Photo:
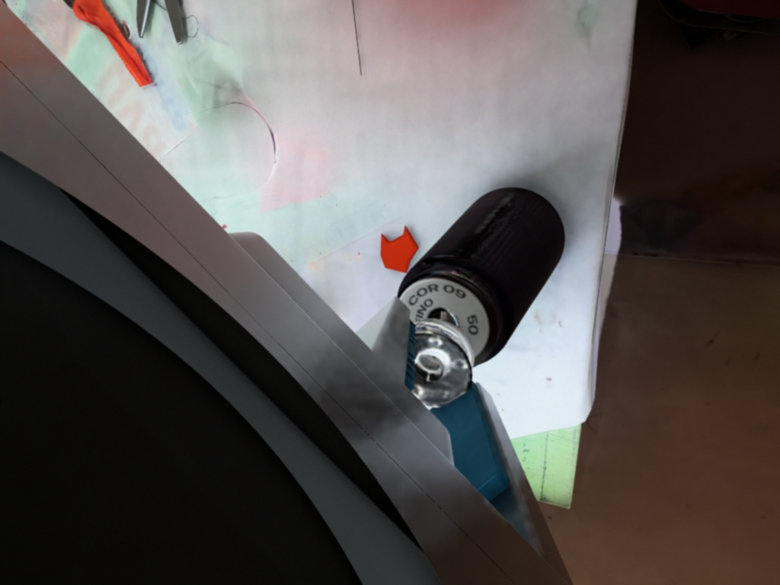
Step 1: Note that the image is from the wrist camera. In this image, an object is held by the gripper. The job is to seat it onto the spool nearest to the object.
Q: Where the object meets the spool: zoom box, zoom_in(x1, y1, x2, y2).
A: zoom_in(340, 200, 570, 430)
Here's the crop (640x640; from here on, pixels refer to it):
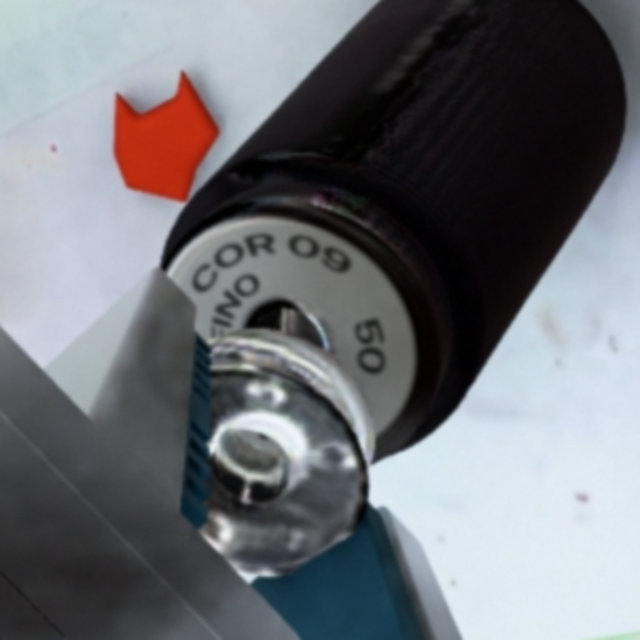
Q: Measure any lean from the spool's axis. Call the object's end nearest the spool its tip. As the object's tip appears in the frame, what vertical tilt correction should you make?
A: Tip tilted down
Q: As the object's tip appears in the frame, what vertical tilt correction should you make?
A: Tip tilted down
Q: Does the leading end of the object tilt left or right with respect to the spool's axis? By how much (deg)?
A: Left, 8 degrees
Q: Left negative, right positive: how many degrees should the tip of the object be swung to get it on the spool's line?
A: 8°
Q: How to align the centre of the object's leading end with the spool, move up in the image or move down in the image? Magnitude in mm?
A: Up, 3.4 mm
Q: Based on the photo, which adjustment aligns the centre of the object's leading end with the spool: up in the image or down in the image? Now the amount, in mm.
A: Up, 3.4 mm
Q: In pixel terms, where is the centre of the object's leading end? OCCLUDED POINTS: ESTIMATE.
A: (267, 423)
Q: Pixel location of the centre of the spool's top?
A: (288, 343)
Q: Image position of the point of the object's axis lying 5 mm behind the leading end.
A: (257, 449)
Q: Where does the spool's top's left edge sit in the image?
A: (150, 318)
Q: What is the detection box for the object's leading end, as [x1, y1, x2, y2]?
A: [164, 326, 375, 514]
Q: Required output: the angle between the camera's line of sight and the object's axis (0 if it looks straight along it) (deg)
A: 32 degrees
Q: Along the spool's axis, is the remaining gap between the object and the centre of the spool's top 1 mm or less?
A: No
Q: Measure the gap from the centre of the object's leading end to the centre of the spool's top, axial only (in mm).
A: 11.5 mm
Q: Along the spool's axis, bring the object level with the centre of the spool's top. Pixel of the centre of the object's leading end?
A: (302, 376)
